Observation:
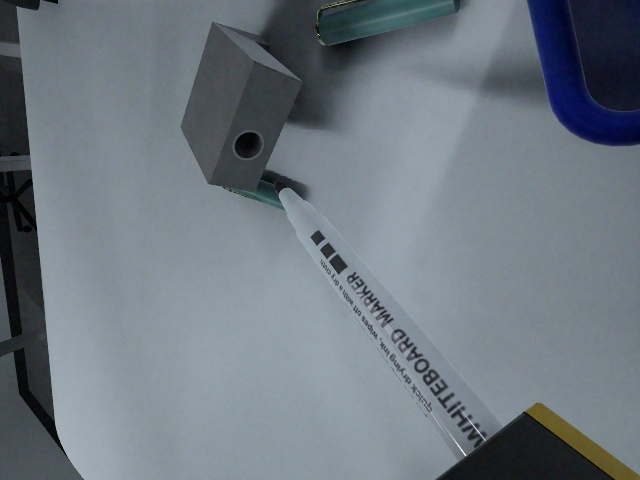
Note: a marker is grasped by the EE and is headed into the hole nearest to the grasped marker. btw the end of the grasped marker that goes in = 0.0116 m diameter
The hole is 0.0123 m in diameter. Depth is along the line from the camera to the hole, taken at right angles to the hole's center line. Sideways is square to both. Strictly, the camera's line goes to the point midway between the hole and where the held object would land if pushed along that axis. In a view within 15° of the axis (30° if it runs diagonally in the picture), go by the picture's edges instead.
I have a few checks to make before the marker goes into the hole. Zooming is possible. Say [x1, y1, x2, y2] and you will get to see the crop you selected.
[180, 90, 370, 280]
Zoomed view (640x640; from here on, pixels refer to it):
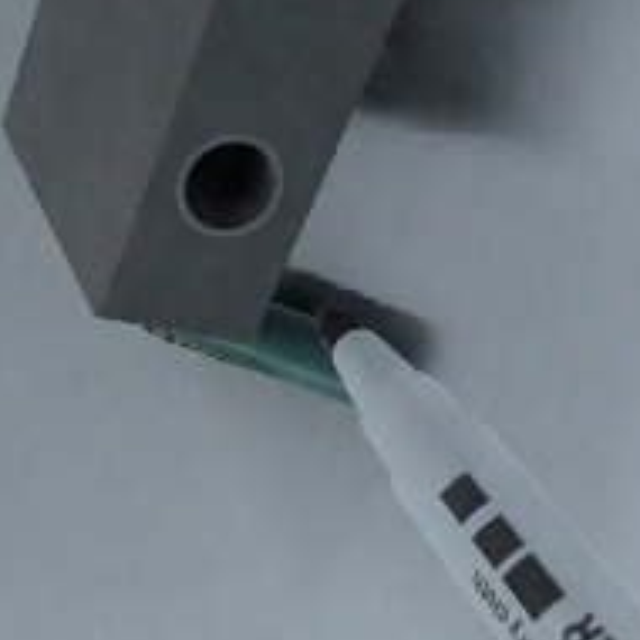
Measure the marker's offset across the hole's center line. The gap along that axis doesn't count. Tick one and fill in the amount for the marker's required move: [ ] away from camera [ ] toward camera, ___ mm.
Toward camera, 1.7 mm
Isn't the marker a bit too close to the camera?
No
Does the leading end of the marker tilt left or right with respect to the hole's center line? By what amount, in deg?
2 degrees left
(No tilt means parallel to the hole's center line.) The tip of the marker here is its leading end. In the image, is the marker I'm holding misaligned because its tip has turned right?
No
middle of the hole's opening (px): (230, 187)
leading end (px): (323, 309)
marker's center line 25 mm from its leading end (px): (421, 435)
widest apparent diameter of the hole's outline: 95 px
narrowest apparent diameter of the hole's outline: 84 px
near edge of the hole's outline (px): (205, 151)
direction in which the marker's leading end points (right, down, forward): [-0.48, -0.61, 0.63]
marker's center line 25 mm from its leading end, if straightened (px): (415, 437)
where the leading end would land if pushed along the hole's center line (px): (240, 193)
